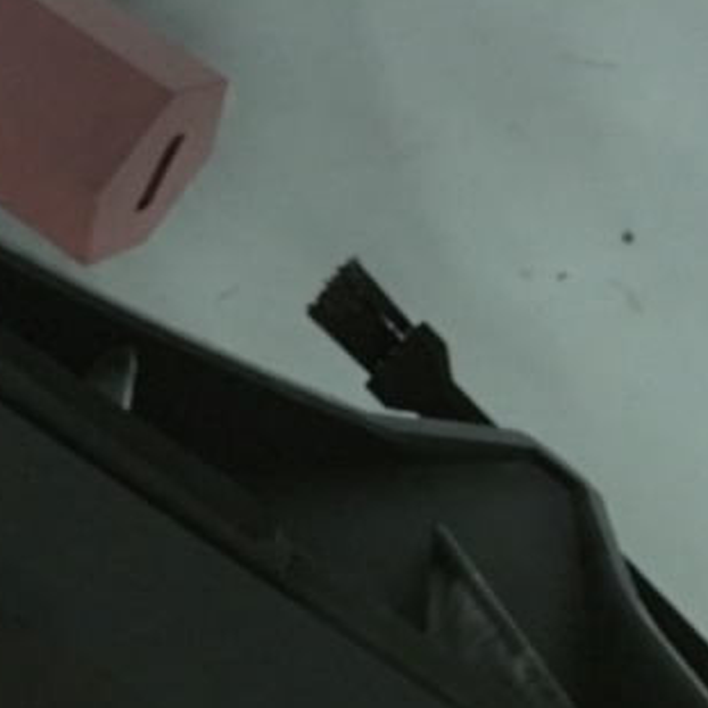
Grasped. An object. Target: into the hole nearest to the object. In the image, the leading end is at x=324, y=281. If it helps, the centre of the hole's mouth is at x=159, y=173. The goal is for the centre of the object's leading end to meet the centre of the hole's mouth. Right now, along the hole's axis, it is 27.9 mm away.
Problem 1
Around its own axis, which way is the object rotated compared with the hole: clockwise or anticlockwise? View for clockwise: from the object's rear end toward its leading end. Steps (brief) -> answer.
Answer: Across its leading end, its midline runs from x=304, y=307 to x=345, y=254
Matched to the hole, that would run from x=299, y=310 to x=350, y=251
So it's rolled about 15° anticlockwise
Answer: Anticlockwise

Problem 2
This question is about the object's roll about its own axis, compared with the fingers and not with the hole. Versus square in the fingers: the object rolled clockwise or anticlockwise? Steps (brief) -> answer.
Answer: Across its leading end, its midline runs from x=304, y=307 to x=345, y=254
Square in the fingers, that would run from x=299, y=310 to x=350, y=251
So it's rolled about 15° anticlockwise
Answer: Anticlockwise

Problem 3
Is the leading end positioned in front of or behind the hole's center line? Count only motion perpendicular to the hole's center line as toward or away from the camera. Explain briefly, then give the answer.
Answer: Leading end at x=324, y=281, hole at x=159, y=173
Gap along the axis ≈ 27.9 mm
Pushed straight in, it lands at x=154, y=163
Its miss has a component of 10.6 px toward the viewer
Scale that way ≈ 2.42 px/mm
Offset = 10.6 / 2.42 = 4.4 mm
Answer: In front

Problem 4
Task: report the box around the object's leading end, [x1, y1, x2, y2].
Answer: [300, 252, 350, 309]

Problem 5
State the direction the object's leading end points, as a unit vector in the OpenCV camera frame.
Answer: [-0.69, -0.70, 0.21]

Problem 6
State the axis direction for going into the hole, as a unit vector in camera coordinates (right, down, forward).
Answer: [-0.81, -0.54, 0.20]

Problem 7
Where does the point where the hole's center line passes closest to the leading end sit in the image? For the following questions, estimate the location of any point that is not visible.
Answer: x=326, y=289
